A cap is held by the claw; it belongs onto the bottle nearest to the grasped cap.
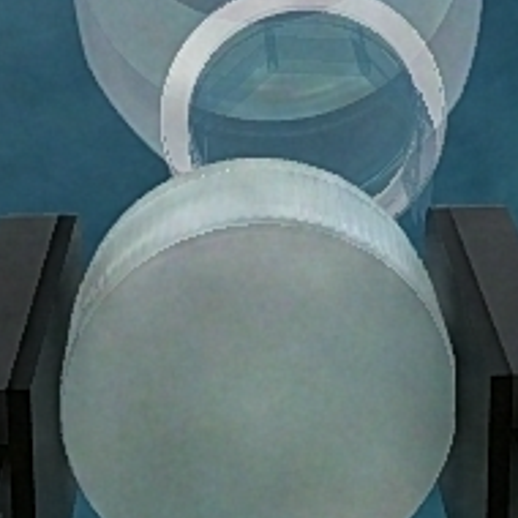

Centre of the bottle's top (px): (313, 176)
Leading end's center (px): (255, 325)
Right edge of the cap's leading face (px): (430, 304)
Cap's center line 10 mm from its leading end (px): (258, 374)
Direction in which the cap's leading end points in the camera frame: [-0.09, -0.23, 0.97]
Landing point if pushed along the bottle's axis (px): (249, 220)
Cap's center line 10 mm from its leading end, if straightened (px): (258, 378)
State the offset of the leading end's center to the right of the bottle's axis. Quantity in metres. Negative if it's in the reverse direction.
-0.0068
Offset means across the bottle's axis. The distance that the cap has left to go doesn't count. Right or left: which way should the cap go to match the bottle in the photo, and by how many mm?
Right, 6.8 mm
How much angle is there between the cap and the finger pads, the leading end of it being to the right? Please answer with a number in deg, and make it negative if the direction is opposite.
-1
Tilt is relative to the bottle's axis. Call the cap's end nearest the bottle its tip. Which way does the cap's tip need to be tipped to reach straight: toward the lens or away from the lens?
Toward the lens, by 2°.
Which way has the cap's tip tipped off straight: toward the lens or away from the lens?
Away from the lens, by 2°.
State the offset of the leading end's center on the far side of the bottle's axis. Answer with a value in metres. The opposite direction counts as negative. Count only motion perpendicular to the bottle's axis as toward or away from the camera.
0.0039
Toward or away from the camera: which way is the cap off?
Away from the camera
